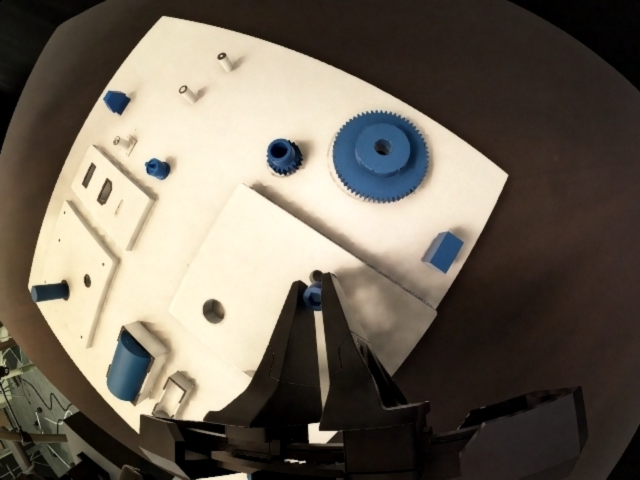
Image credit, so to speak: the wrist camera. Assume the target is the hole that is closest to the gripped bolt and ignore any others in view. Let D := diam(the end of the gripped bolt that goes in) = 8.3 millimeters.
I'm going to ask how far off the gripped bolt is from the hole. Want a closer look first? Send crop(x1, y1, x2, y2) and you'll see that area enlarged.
crop(280, 250, 380, 350)
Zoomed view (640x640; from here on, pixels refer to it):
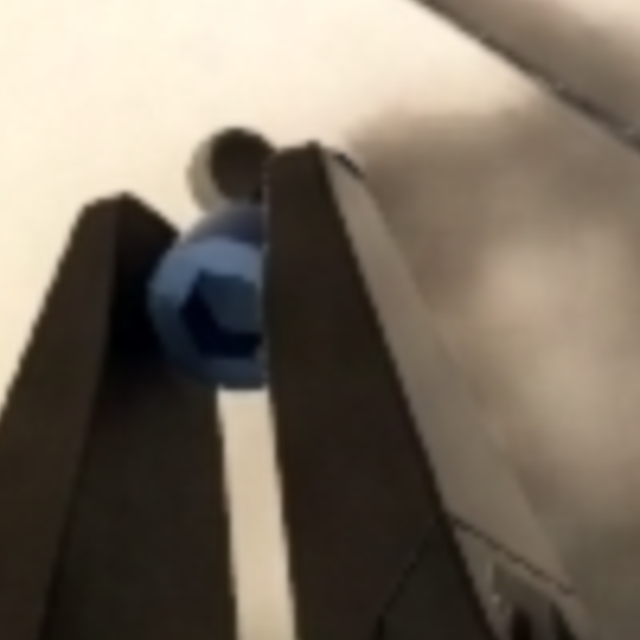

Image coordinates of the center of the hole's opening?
(236, 176)

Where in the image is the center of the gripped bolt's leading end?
(321, 187)

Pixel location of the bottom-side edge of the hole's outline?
(236, 225)

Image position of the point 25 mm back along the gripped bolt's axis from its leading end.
(239, 300)

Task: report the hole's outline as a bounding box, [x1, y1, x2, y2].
[188, 128, 285, 225]

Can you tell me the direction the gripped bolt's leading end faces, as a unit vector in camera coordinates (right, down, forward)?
[0.28, -0.21, 0.94]

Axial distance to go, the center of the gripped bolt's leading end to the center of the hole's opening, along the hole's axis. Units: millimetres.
Hard to tell when looking along the axis: roughly 3 to 21 mm. A look from the side would settle it.

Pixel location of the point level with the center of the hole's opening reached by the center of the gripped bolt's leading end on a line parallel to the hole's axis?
(325, 180)

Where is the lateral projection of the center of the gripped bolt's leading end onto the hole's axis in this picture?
(229, 183)

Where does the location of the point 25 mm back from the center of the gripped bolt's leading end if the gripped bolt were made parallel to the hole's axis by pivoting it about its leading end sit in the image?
(299, 223)

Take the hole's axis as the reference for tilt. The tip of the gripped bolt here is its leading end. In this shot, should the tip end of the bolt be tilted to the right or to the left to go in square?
It should be tilted to the left.

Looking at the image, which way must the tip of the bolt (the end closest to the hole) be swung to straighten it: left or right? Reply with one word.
left

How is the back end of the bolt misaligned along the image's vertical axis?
Tilted down

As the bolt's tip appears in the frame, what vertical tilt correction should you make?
Tip tilted down
